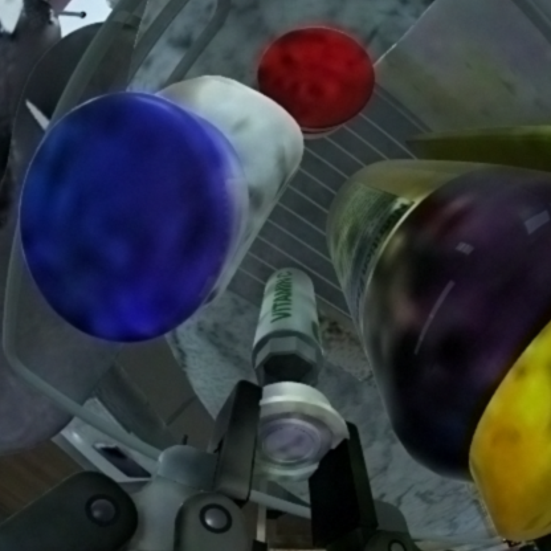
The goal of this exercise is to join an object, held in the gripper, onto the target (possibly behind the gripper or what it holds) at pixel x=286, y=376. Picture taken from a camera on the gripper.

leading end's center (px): (287, 417)
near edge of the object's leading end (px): (287, 380)
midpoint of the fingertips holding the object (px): (287, 421)
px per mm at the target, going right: 2.8
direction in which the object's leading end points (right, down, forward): [-0.09, -0.39, 0.91]
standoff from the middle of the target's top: 19.2 mm
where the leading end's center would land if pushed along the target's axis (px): (287, 379)
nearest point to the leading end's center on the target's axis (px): (286, 414)
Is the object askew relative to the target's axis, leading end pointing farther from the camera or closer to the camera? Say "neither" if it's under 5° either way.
neither
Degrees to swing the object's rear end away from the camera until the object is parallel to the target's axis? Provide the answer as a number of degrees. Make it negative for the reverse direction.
+3.9
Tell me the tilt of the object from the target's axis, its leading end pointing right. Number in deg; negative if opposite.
-1.9
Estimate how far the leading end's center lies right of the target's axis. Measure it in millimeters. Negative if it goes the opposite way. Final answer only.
+0.3
